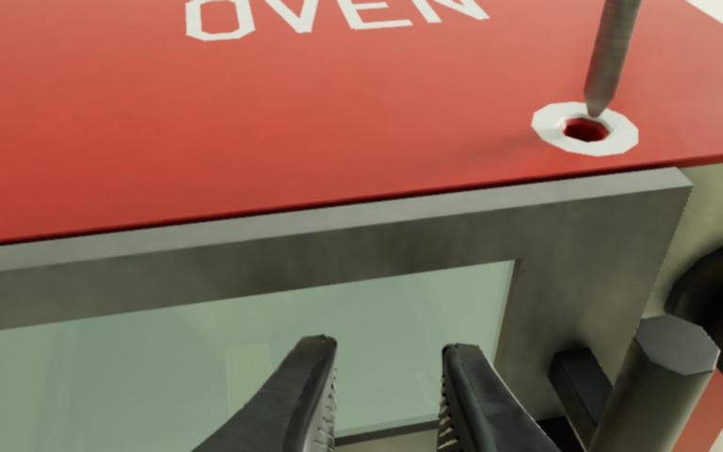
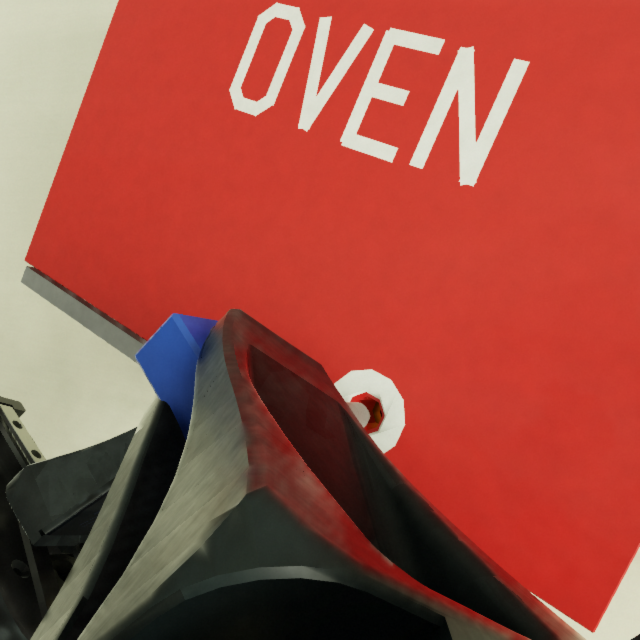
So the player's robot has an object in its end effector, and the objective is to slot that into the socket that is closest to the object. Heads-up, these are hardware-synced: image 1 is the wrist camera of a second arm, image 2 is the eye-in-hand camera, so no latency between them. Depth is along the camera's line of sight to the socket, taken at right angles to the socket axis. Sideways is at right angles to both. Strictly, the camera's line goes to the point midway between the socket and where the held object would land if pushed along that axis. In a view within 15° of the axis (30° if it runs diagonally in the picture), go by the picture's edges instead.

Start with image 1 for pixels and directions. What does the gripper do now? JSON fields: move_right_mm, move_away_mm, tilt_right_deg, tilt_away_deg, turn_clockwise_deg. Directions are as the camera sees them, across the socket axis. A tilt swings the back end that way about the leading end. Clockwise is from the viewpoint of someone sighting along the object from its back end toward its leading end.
{"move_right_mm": -1.1, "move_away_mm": -1.3, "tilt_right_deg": 0, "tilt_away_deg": -2, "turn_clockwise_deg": 0}
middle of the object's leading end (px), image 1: [593, 116]
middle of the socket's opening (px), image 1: [584, 127]
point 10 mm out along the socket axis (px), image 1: [596, 80]
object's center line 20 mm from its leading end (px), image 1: [619, 14]
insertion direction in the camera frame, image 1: [-0.01, 0.78, 0.63]
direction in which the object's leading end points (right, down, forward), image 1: [-0.02, 0.79, 0.61]
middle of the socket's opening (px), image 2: [363, 413]
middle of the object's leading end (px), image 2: [366, 415]
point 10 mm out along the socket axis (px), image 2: [343, 415]
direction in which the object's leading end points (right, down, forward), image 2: [0.48, 0.11, 0.87]
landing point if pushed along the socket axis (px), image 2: [370, 415]
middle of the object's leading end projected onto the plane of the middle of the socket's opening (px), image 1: [590, 125]
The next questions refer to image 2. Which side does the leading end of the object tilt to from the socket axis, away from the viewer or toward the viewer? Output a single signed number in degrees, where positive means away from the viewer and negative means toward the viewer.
1
